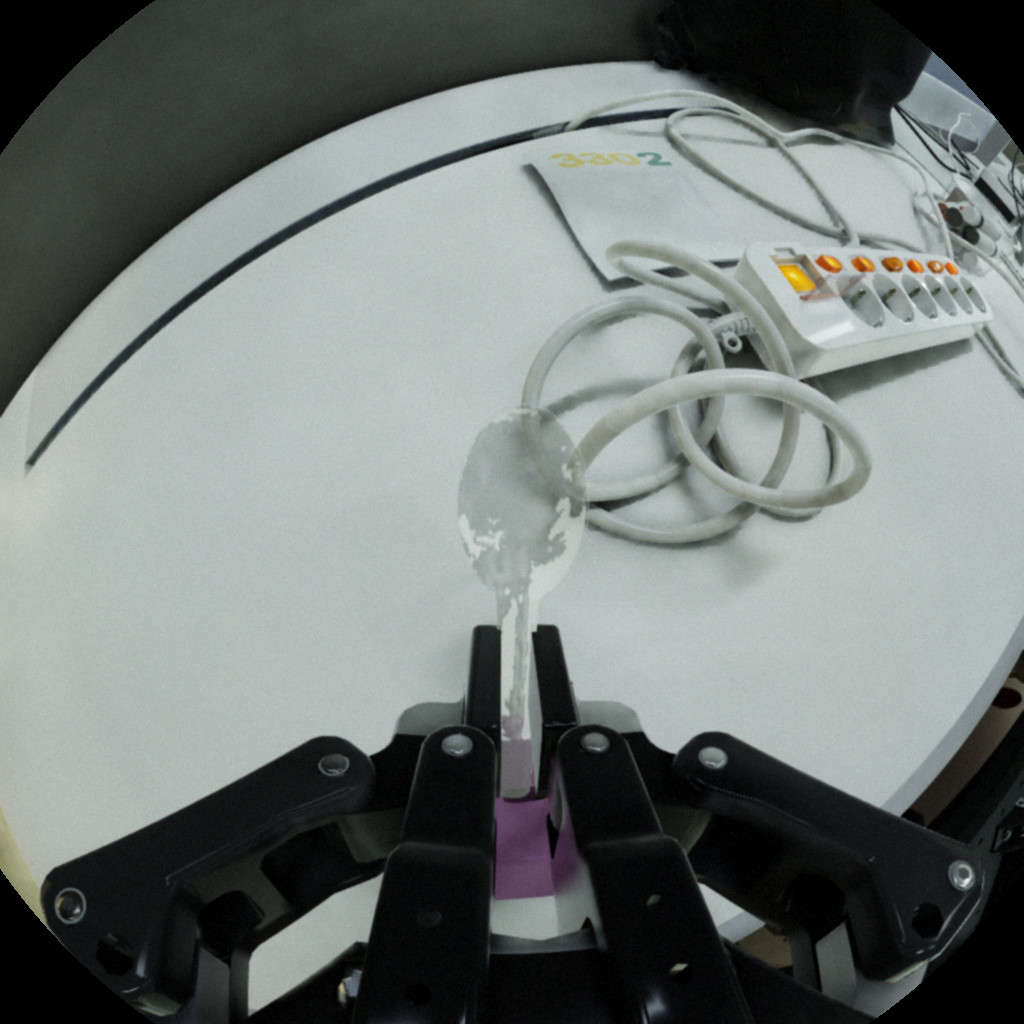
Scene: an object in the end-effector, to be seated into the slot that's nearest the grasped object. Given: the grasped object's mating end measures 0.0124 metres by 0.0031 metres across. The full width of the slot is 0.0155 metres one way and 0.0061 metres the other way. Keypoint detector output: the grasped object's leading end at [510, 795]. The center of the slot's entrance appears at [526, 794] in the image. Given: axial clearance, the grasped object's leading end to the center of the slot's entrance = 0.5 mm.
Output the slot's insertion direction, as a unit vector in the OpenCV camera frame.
[0.20, 0.93, 0.29]
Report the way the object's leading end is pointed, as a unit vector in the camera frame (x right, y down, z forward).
[-0.03, 0.95, 0.30]
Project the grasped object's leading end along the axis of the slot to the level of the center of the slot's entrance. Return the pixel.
[510, 796]
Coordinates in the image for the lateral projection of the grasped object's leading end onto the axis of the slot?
[526, 793]
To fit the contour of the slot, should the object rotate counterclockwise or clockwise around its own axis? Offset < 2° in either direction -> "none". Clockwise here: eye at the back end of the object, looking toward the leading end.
Counterclockwise
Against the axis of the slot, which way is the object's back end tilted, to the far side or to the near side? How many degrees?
Near side, 4°
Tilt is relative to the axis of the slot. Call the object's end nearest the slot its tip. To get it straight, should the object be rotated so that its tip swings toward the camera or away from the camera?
Toward the camera
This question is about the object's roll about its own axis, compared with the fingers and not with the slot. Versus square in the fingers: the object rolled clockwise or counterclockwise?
Clockwise
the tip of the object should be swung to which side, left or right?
right
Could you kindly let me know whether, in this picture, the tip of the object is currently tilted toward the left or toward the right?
The tip is tilted toward the left.
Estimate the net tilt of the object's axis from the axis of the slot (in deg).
13°
